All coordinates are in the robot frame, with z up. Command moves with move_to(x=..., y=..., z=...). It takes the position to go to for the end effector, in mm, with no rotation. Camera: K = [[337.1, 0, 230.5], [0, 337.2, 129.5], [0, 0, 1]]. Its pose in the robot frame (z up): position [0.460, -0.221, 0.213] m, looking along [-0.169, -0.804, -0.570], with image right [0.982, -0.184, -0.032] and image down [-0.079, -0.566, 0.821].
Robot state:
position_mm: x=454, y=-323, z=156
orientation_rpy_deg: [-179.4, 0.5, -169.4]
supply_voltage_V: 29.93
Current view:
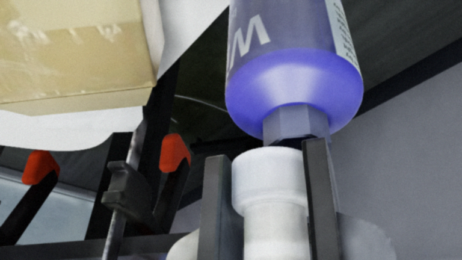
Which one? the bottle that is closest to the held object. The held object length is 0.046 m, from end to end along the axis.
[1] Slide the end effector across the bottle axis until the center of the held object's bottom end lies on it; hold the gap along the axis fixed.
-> move_to(x=463, y=-319, z=156)
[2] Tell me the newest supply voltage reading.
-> 29.93 V
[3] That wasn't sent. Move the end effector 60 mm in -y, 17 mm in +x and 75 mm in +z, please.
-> move_to(x=471, y=-383, z=231)
